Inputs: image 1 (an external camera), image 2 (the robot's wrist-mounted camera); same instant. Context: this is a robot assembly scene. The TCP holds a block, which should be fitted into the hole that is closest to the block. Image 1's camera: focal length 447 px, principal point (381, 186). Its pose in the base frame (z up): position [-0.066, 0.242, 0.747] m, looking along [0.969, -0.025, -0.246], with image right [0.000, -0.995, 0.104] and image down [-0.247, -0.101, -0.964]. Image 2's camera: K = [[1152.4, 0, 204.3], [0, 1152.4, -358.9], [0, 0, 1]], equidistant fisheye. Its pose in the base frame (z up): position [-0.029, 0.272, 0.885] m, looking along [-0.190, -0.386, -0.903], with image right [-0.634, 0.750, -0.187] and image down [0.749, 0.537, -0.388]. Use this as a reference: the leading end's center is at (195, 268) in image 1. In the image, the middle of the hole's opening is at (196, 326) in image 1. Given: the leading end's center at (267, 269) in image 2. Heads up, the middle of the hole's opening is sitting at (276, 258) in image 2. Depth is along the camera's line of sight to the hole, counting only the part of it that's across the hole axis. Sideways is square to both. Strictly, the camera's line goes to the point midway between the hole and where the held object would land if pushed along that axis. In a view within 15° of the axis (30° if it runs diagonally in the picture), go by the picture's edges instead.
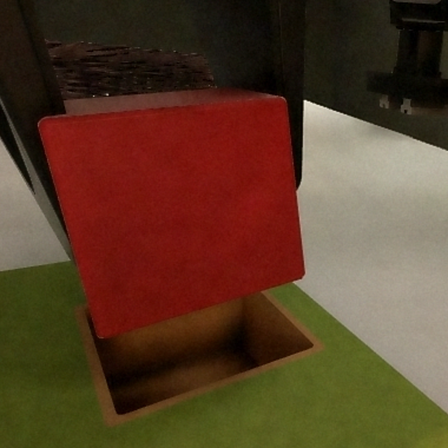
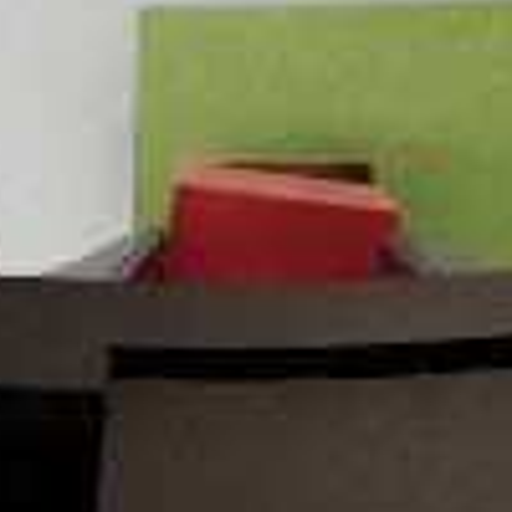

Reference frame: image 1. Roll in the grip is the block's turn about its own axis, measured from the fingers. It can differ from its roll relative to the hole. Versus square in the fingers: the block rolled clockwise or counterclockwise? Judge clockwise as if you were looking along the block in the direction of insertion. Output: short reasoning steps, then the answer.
Across its leading end, its midline runs from (98, 293) to (277, 247)
Square in the fingers, that would run from (99, 299) to (272, 243)
So it's rolled about 8° clockwise
=> clockwise
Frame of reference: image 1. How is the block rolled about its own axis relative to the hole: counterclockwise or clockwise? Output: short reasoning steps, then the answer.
Across its leading end, its midline runs from (98, 293) to (277, 247)
Matched to the hole, that would run from (99, 299) to (272, 243)
So it's rolled about 8° clockwise
=> clockwise
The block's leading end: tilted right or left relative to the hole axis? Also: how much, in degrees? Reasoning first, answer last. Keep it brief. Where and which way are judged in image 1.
Leading end at (195, 268)
20 mm back along its center line: (175, 153)
If it were straight, that would be at (196, 153)
The difference has a component of 21.2 px left
At about 6.9 px/mm, that's 21.2 / 6.9 = 3.1 mm
Its back end leans asin(3.1 / 20) = 9° that way, so its leading end points right
=> 9° right
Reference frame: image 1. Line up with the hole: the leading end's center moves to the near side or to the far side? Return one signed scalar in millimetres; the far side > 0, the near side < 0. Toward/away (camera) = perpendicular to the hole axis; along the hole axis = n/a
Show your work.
Leading end at (195, 268), hole at (196, 326)
Gap along the axis ≈ 11.1 mm
Pushed straight in, it lands at (195, 326)
Its miss has a component of 0.7 px to the far side
Scale that way ≈ 3.1 px/mm
Offset = 0.7 / 3.1 = 0.2 mm
=> -0.2
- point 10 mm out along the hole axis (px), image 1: (197, 274)
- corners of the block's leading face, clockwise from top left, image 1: (98, 258), (254, 223), (307, 279), (98, 343)
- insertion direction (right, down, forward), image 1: [-0.10, 0.96, 0.25]
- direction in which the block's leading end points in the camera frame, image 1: [0.04, 0.96, 0.29]
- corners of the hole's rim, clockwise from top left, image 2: (184, 161), (372, 162), (371, 351), (181, 346)
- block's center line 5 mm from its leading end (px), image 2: (267, 275)
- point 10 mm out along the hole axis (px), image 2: (267, 266)
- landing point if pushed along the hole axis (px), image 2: (277, 259)
